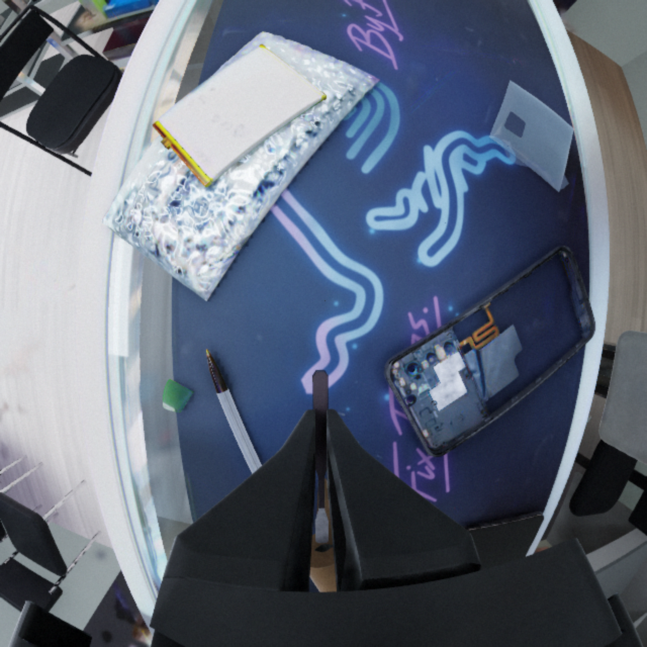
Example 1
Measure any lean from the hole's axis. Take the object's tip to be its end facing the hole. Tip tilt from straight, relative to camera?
10° away from the camera.
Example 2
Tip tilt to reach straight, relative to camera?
10° toward the camera.
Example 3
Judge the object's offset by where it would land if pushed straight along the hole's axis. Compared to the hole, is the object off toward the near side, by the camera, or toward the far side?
Toward the far side, 2.1 mm.
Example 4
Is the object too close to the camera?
No.
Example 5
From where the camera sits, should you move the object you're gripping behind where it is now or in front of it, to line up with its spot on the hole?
In front
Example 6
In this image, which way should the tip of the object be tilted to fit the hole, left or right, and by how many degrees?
Right, 16 degrees
